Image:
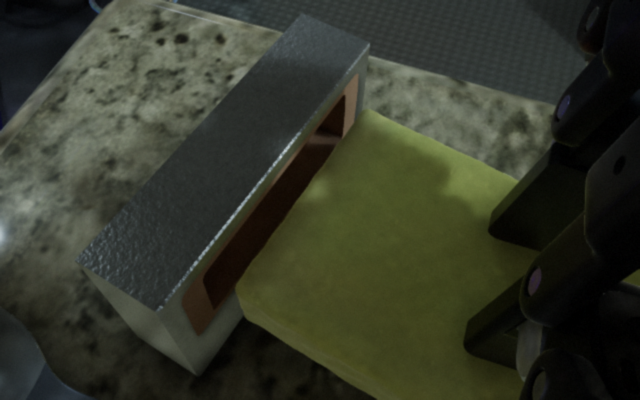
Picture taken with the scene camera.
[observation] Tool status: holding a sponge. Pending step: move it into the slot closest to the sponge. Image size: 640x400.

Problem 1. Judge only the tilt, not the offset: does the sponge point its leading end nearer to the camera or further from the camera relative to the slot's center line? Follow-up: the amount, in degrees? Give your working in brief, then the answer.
If it were straight, the sponge would be seen about 74° from end-on
It's seen about 74° from end-on
Its tail end leans 74 - 74 = 0°
Answer: 0°
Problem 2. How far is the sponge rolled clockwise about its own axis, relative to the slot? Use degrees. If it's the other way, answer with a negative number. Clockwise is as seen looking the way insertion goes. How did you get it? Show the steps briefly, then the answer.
Across its leading end, its midline runs from x=235, y=301 to x=361, y=124
Matched to the slot, that would run from x=234, y=299 to x=361, y=127
So it's rolled about 3° anticlockwise
Answer: -3
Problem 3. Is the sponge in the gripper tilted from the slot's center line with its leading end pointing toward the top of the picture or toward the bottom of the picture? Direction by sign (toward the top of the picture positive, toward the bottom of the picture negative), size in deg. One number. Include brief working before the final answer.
Leading end at x=303, y=205
50 mm back along its center line: x=463, y=292
If it were straight, that would be at x=463, y=291
The difference has a component of 0.9 px toward the bottom of the picture
At about 3.78 px/mm, that's 0.9 / 3.78 = 0.2 mm
Its tail end leans asin(0.2 / 50) = 0° that way
Answer: 0
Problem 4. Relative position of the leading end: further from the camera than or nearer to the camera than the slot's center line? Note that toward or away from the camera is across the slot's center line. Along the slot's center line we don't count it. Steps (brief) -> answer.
Leading end at x=303, y=205, slot at x=282, y=196
Gap along the axis ≈ 5.5 mm
Pushed straight in, it lands at x=287, y=196
Its miss has a component of 4.2 px further from the camera
Scale that way ≈ 1.09 px/mm
Offset = 4.2 / 1.09 = 3.9 mm
Answer: further
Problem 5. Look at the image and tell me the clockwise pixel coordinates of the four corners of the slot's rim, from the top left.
x=346, y=90, x=342, y=137, x=214, y=311, x=200, y=278
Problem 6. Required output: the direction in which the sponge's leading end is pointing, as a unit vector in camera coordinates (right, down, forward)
[-0.85, -0.46, 0.26]
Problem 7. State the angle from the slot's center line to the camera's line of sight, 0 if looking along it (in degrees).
72
